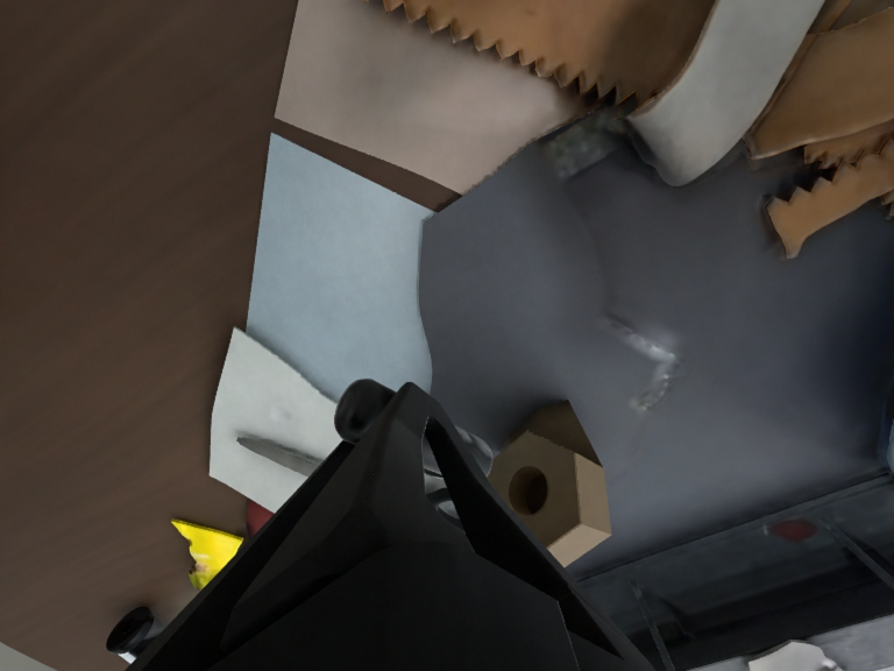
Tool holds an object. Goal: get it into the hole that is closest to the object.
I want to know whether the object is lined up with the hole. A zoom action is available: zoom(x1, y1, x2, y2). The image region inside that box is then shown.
zoom(390, 410, 580, 600)
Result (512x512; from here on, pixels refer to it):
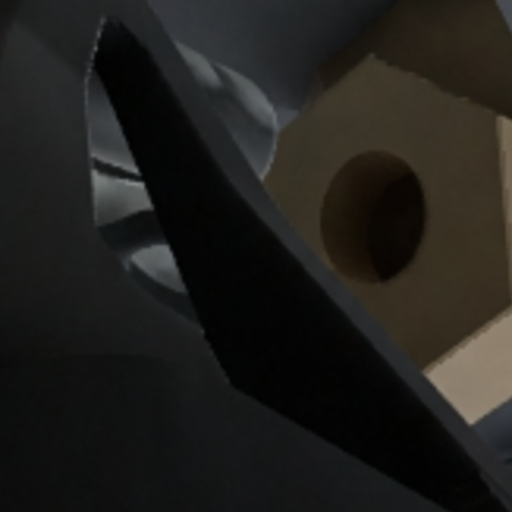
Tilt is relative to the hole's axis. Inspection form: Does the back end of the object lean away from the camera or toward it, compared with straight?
The back end leans 3.5° toward the camera.
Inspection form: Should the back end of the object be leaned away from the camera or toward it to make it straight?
The back end should be leaned 3.5° away from the camera.
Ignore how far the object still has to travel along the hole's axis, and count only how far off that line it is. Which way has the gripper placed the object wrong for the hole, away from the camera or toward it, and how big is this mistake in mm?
Away from the camera, 2 mm.
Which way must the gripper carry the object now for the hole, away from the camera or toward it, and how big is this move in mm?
Toward the camera, 2 mm.
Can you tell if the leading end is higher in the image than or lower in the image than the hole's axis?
Higher
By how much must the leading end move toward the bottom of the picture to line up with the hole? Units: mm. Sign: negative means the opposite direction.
2
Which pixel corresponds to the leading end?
[239, 145]
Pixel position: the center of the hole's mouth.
[370, 215]
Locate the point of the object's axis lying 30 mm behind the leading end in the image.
[89, 79]
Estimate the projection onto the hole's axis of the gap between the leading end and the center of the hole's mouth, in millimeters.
30 mm
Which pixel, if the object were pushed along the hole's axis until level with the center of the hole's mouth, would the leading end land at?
[365, 196]
